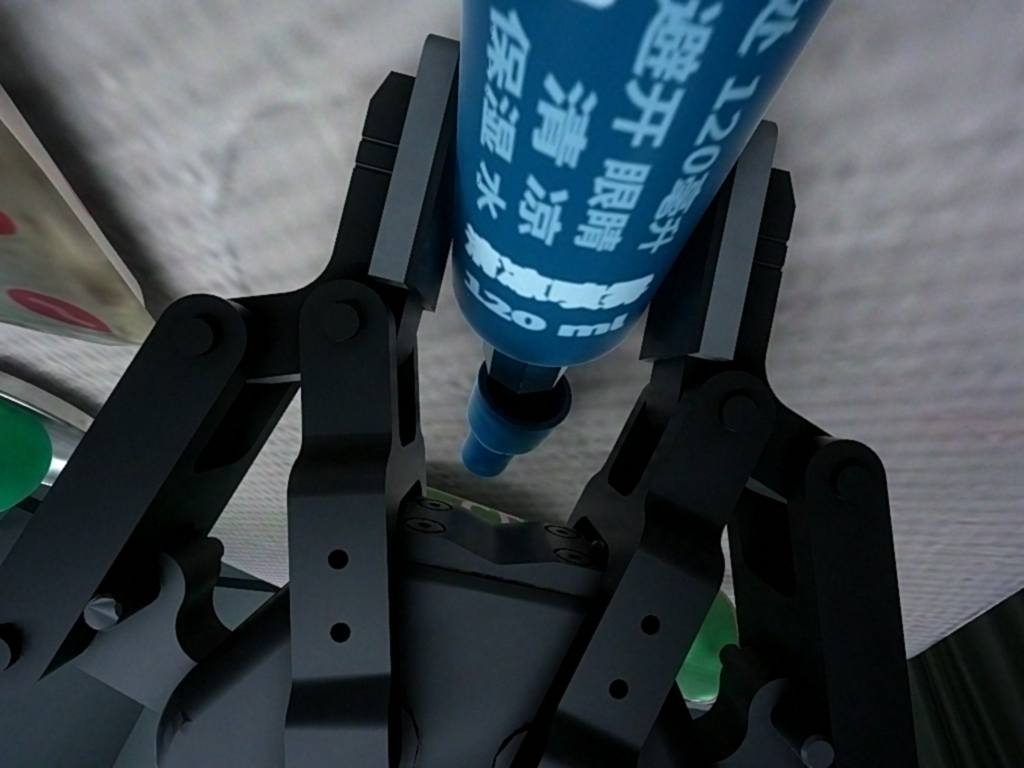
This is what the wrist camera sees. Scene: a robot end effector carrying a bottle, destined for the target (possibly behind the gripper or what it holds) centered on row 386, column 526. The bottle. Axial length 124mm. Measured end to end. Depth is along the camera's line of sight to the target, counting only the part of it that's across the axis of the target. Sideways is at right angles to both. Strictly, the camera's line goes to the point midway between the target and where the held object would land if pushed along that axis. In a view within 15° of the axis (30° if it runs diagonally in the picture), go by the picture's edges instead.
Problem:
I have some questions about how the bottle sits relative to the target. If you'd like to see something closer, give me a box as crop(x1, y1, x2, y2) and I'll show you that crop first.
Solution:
crop(310, 100, 800, 590)
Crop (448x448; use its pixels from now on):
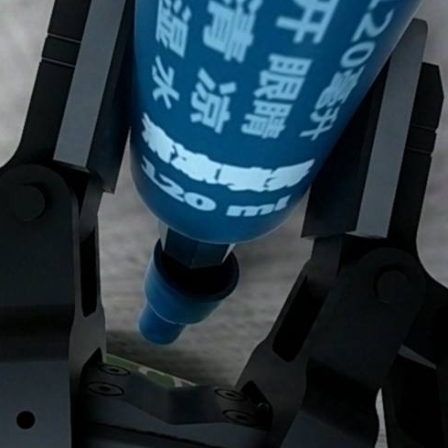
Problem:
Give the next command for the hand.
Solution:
Swing the bottle's rear end 7° to the right and 9° away from the viewer, pivoting on its leading end. Shift the bottle 4.2 mm to the right and 2.4 mm away from the viewer. Then slide it straight in.
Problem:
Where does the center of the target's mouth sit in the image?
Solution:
[198, 261]
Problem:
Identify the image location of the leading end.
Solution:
[196, 234]
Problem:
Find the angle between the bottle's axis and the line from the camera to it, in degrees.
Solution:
35°
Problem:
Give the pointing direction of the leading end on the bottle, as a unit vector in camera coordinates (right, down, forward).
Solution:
[-0.14, 0.50, 0.85]
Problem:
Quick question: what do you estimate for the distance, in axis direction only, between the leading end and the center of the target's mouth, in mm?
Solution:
12.6 mm
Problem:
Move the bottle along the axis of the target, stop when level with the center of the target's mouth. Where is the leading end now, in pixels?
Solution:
[183, 259]
